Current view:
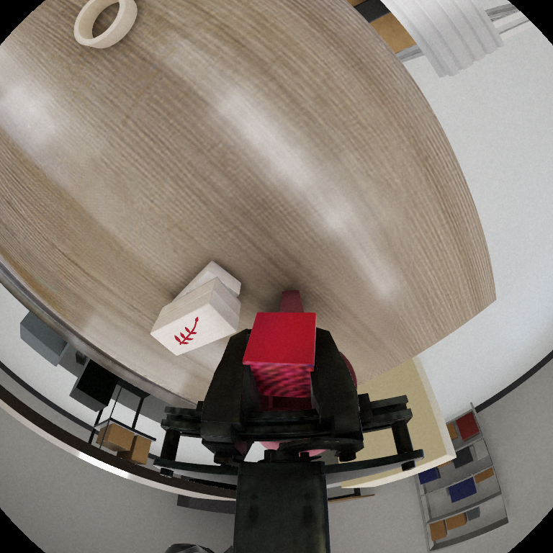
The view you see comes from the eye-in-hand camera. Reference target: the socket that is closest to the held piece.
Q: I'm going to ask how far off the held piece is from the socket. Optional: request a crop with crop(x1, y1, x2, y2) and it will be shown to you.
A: crop(230, 300, 360, 430)
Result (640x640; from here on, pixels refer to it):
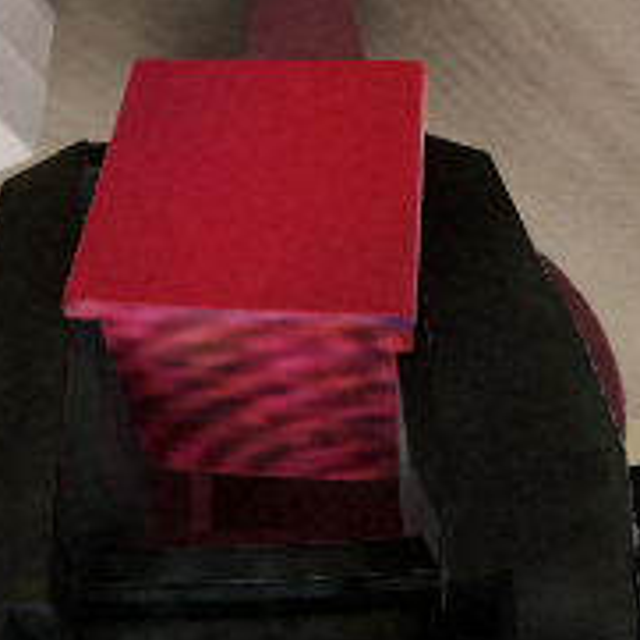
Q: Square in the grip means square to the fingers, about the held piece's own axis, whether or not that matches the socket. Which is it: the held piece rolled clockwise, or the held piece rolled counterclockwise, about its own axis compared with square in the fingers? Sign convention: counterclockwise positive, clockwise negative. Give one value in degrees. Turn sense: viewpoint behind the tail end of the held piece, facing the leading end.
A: -7.8
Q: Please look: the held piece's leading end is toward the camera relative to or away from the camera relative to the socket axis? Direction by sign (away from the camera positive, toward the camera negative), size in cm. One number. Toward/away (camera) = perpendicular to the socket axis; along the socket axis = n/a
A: -0.06
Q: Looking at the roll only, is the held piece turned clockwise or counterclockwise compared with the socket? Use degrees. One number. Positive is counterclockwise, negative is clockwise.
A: -7.8
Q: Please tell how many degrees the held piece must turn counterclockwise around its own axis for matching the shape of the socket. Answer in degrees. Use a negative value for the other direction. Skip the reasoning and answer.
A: +7.8
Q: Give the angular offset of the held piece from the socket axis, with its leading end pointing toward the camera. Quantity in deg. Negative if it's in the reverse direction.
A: +1.3
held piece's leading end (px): (283, 354)
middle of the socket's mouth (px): (323, 406)
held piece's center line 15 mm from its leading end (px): (270, 267)
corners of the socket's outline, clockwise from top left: (196, 306), (439, 288), (467, 515), (190, 533)
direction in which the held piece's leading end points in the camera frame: [0.11, 0.83, 0.55]
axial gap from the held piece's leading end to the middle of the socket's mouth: 1.28 cm
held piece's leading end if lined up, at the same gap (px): (316, 345)
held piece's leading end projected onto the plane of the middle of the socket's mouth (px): (292, 415)
